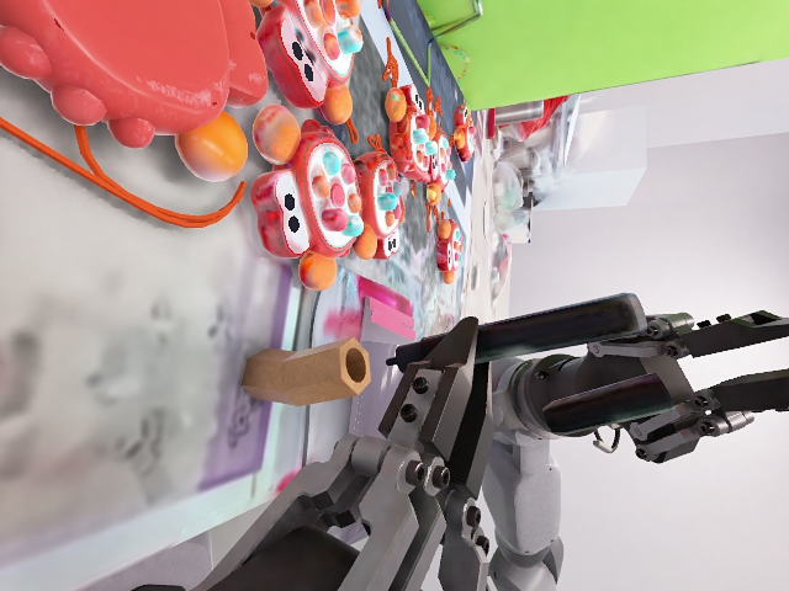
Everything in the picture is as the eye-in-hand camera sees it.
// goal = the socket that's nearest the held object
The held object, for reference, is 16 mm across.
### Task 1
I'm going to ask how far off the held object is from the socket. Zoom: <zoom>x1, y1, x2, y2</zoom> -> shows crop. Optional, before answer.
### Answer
<zoom>320, 260, 590, 530</zoom>
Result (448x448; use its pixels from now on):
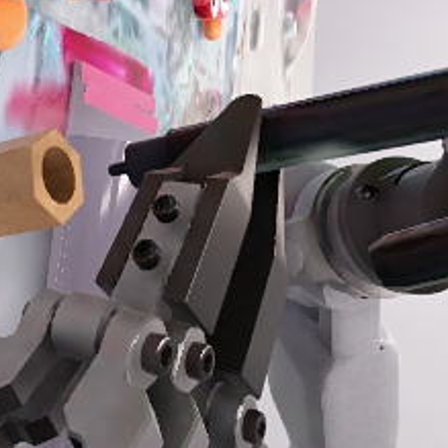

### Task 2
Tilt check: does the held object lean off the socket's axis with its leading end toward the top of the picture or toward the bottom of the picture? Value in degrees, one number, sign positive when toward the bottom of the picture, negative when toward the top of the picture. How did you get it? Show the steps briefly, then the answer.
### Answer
Leading end at (108, 171)
50 mm back along its center line: (284, 135)
If it were straight, that would be at (283, 132)
The difference has a component of 3.7 px toward the bottom of the picture
At about 4.14 px/mm, that's 3.7 / 4.14 = 0.9 mm
Its rear end leans asin(0.9 / 50) = 1° that way, so its leading end points toward the top of the picture
So: -1

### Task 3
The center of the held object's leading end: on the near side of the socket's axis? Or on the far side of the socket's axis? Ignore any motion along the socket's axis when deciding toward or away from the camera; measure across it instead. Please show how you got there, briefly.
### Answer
Leading end at (108, 171), socket at (59, 174)
Gap along the axis ≈ 23.4 mm
Pushed straight in, it lands at (41, 186)
Its miss has a component of 19.8 px to the near side
Scale that way ≈ 1.85 px/mm
Offset = 19.8 / 1.85 = 10.7 mm
So: Near side
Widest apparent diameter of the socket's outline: 59 px
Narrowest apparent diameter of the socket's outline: 32 px
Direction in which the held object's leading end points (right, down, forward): [-0.87, 0.26, 0.41]
